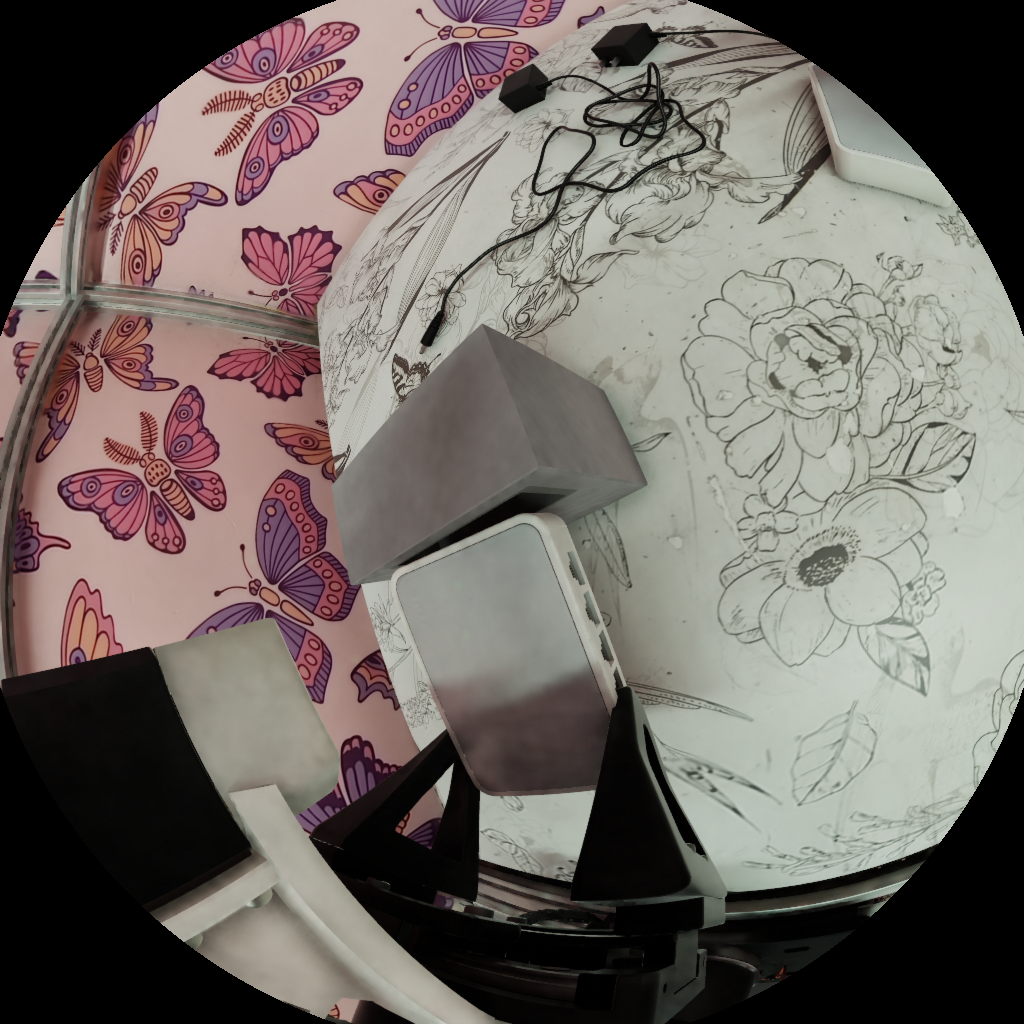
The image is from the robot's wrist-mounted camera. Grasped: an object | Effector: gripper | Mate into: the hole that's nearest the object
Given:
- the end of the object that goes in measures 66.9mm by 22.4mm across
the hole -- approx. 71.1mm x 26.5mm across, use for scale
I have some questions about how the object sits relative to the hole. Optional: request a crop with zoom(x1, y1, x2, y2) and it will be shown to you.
zoom(220, 370, 760, 910)
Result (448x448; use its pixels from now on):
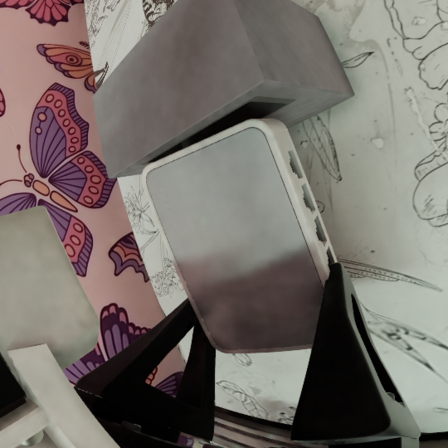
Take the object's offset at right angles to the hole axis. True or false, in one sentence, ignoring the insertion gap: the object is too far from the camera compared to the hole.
False, it is not too far from the camera.
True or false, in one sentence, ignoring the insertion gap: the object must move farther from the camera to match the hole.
True, it must move farther from the camera.
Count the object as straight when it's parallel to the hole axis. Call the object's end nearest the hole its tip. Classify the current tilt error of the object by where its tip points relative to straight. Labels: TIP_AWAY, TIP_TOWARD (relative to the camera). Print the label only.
TIP_TOWARD
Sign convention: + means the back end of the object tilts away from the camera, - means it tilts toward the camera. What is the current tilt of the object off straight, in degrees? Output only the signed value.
+5
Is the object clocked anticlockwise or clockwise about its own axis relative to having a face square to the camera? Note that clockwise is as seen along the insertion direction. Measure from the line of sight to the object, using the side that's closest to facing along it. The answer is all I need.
Anticlockwise
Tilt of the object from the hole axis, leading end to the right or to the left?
Left
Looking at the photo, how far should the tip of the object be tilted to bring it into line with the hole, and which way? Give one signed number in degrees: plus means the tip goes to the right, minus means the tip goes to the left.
3°
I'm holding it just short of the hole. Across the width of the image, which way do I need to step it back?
To the right.
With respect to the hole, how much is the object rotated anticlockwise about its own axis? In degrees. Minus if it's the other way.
-14
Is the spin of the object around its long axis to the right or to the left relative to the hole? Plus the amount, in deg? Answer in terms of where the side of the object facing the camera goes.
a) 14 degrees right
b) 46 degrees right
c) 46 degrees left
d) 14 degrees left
a
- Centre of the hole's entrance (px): (210, 136)
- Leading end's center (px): (205, 142)
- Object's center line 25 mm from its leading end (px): (225, 197)
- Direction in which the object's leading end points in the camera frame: [-0.35, -0.92, 0.16]
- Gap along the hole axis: 3.1 mm
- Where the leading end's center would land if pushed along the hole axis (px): (203, 136)
